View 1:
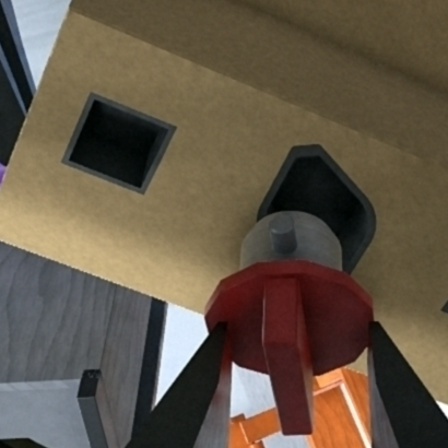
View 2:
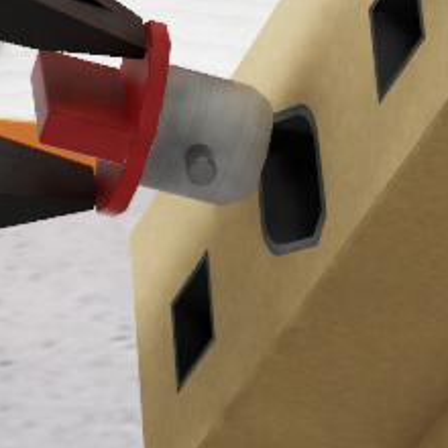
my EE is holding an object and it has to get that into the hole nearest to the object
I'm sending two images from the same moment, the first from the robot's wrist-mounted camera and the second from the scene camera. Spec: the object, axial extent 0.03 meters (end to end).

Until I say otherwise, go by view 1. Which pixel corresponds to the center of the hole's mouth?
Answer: (316, 223)
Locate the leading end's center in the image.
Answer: (291, 238)
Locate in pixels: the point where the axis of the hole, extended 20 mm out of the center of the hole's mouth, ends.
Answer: (319, 299)
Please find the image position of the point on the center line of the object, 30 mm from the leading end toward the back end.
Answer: (289, 389)
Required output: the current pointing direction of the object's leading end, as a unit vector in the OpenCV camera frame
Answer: [0.05, -0.66, 0.75]
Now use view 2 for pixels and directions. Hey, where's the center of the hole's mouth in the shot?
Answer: (289, 180)
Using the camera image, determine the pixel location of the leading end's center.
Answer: (257, 151)
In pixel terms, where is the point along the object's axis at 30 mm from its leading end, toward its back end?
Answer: (41, 95)
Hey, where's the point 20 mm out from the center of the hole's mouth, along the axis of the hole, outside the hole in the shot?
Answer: (150, 157)
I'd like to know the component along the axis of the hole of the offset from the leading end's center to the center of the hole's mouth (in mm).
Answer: 6.5 mm
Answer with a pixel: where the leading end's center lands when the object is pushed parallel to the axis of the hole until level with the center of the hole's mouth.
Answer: (301, 158)
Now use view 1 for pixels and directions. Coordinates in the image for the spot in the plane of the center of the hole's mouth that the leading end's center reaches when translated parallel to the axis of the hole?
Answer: (291, 216)
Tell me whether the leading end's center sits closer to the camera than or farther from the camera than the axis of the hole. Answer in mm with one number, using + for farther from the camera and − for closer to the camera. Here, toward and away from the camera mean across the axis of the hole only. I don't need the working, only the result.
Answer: -1.8
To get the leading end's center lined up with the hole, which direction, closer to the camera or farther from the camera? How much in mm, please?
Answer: farther, 1.8 mm
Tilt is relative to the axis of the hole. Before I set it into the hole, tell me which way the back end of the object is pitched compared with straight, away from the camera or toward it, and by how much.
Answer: Away from the camera by 10°
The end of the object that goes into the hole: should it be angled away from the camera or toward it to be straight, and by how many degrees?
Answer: Away from the camera, 10°
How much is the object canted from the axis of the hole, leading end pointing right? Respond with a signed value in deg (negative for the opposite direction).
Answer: +1
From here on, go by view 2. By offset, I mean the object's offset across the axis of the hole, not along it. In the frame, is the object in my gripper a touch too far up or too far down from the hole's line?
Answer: up
